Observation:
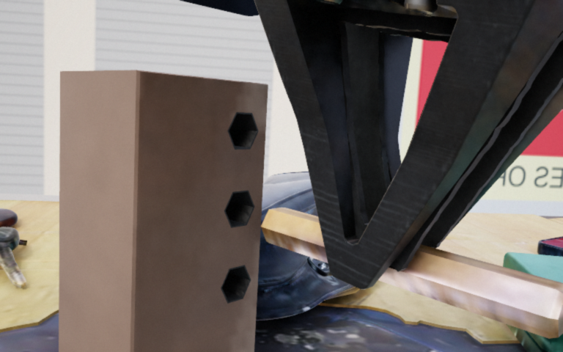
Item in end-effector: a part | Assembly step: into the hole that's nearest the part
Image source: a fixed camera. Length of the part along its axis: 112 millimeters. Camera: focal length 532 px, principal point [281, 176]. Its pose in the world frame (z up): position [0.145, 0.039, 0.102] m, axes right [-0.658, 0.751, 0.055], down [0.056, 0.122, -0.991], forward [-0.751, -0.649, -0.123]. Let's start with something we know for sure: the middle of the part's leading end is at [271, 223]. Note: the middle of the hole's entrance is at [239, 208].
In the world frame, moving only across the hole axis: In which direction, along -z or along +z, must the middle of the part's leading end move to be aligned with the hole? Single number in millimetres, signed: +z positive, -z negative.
+1.0
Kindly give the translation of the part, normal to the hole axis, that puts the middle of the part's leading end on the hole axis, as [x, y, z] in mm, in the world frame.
[-3.8, 0.1, 1.0]
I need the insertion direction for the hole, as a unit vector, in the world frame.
[-0.02, -1.00, 0.00]
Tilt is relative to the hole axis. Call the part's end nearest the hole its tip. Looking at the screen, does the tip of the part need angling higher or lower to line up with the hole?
Lower
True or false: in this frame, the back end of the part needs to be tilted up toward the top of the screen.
True
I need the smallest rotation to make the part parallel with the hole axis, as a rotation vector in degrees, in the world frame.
[2, 0, 0]
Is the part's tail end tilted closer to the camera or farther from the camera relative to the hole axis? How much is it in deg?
farther, 0.4°
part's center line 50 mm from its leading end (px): [431, 271]
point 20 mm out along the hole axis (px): [286, 220]
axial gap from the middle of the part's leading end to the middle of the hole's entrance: 17.7 mm
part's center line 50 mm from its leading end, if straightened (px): [432, 264]
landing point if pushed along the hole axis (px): [230, 213]
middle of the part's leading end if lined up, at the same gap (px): [281, 218]
